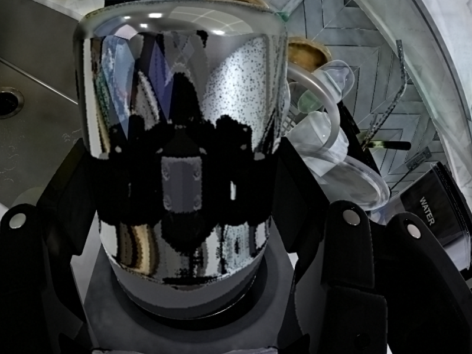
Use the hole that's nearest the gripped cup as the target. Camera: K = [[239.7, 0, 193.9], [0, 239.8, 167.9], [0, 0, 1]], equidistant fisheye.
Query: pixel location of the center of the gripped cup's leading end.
[186, 252]
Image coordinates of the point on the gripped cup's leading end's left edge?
[116, 249]
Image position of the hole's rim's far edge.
[194, 215]
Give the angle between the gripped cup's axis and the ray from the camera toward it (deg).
37
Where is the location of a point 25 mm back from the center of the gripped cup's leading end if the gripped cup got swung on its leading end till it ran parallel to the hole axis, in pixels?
[186, 212]
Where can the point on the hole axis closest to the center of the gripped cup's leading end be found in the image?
[195, 254]
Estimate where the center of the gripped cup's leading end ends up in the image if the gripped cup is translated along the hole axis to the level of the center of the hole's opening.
[186, 261]
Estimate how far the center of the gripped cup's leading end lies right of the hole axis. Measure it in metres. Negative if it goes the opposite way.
-0.0043
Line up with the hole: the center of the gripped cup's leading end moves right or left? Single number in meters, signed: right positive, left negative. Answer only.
0.0043
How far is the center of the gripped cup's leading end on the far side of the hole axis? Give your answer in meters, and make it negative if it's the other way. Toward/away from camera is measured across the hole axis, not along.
0.0008
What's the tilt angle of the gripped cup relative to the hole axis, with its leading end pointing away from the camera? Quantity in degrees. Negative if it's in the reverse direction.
3
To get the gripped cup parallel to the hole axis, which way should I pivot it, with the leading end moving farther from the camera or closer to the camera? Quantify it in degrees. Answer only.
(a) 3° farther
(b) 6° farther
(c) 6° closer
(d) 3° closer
d
